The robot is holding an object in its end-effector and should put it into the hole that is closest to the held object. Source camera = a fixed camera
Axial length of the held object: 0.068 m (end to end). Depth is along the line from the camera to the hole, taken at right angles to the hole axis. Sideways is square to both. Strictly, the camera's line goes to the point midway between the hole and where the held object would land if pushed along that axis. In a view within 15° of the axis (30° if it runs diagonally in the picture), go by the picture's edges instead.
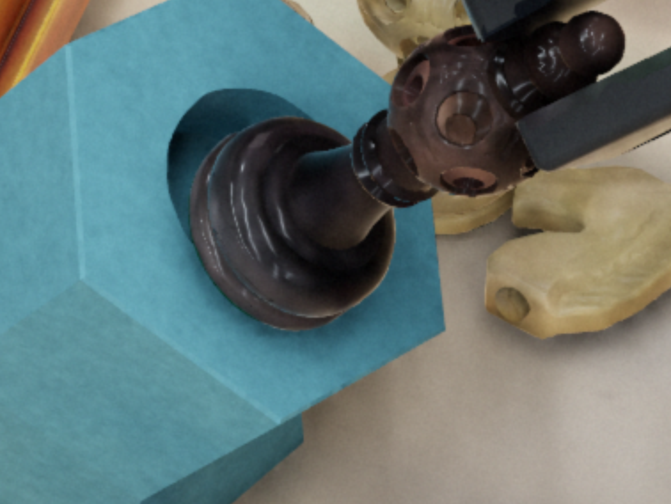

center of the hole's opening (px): (261, 188)
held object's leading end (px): (274, 231)
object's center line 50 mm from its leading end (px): (509, 87)
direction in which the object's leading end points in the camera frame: [-0.52, 0.33, 0.79]
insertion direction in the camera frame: [-0.49, 0.33, 0.80]
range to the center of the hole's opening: 41.2 cm
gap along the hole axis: 2.4 mm
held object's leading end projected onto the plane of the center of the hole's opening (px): (264, 238)
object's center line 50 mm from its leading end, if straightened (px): (500, 86)
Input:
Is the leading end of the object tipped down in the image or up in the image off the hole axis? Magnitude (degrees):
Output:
up, 1°
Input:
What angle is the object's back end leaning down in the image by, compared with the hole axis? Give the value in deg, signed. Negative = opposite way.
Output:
1
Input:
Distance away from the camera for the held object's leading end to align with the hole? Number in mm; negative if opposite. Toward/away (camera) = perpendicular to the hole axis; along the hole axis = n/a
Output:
4.2
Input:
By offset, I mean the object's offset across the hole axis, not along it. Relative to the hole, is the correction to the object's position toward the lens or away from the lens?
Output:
Away from the lens
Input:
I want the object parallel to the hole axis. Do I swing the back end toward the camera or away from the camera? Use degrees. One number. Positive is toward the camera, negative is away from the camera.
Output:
1
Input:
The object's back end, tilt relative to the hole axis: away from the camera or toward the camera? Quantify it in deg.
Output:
away, 1°
